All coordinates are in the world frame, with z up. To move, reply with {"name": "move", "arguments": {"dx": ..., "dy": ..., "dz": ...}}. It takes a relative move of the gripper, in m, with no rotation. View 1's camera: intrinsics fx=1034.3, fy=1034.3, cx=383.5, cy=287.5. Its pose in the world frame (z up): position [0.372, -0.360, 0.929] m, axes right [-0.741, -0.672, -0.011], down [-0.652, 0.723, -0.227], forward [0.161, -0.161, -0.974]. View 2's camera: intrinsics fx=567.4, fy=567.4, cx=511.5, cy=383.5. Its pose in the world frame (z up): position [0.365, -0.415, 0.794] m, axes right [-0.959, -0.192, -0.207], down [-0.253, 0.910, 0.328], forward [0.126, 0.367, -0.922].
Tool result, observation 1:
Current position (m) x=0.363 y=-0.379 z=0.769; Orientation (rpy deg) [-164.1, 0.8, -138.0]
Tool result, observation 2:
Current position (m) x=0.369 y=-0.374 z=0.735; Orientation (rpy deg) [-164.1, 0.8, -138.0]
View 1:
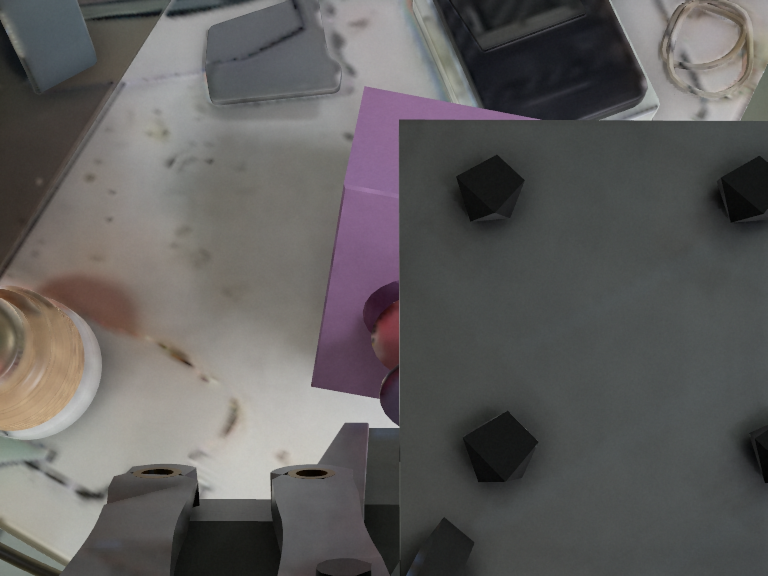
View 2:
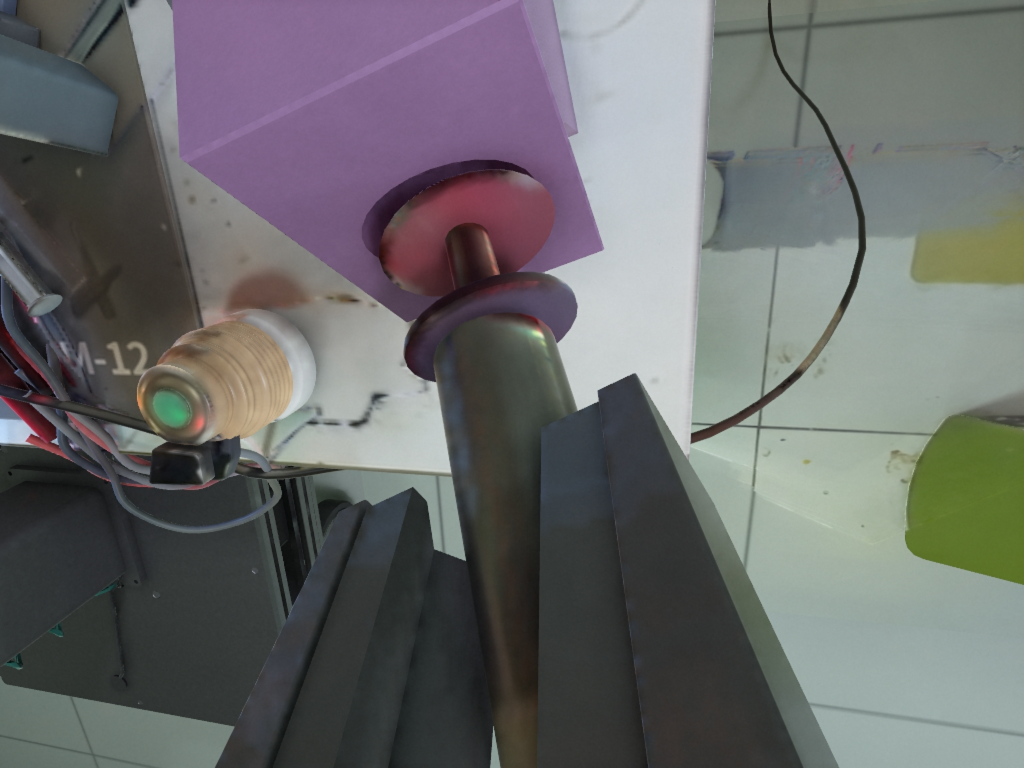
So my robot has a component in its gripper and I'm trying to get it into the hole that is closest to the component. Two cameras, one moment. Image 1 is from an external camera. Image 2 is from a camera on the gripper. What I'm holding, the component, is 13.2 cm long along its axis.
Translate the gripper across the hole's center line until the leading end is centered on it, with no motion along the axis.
{"name": "move", "arguments": {"dx": 0.002, "dy": 0.001, "dz": 0.000}}
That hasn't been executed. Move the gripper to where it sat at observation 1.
{"name": "move", "arguments": {"dx": -0.006, "dy": -0.005, "dz": 0.034}}
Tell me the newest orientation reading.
[-164.1, 0.8, -138.0]
